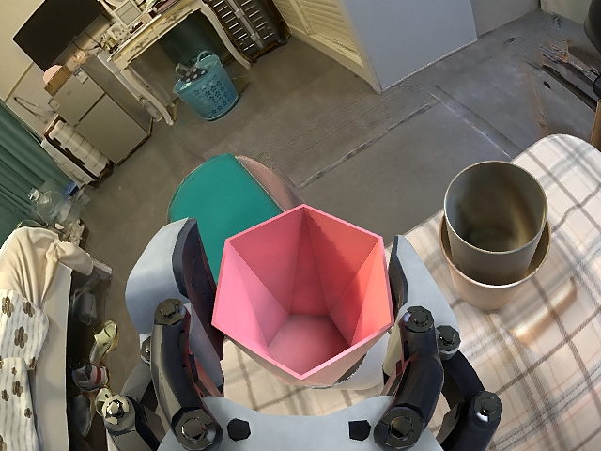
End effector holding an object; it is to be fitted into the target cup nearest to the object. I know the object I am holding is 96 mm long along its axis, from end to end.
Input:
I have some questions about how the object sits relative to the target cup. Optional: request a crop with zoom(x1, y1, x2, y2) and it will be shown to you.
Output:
zoom(120, 121, 450, 451)
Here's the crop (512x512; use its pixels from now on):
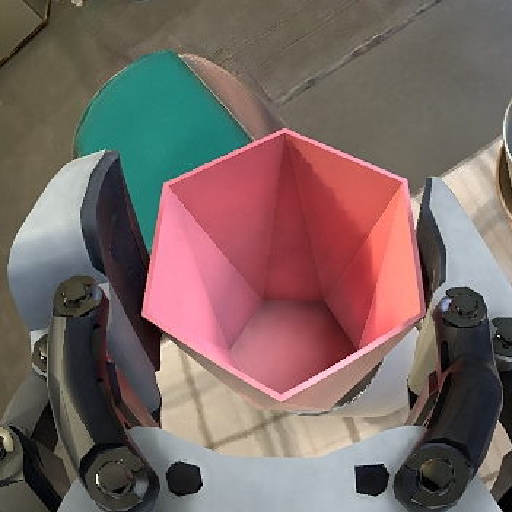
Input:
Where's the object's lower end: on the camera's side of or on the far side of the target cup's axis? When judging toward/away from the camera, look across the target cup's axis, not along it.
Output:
Camera's side
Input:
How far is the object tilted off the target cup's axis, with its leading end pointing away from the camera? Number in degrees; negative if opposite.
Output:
19.1
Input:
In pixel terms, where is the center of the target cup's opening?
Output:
x=311, y=335
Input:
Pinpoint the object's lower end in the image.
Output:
x=293, y=353
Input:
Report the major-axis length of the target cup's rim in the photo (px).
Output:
154 px
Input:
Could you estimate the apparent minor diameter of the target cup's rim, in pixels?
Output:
139 px
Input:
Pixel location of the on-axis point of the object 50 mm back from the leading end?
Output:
x=289, y=313
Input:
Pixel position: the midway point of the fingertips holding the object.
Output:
x=280, y=182
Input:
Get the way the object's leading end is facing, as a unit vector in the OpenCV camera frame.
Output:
[0.05, 0.61, 0.79]
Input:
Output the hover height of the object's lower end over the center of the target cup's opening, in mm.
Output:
19 mm
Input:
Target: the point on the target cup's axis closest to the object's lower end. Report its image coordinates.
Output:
x=294, y=327
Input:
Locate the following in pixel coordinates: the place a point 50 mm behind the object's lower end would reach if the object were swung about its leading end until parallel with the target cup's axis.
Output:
x=228, y=328
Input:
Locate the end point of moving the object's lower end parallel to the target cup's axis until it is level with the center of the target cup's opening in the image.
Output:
x=311, y=360
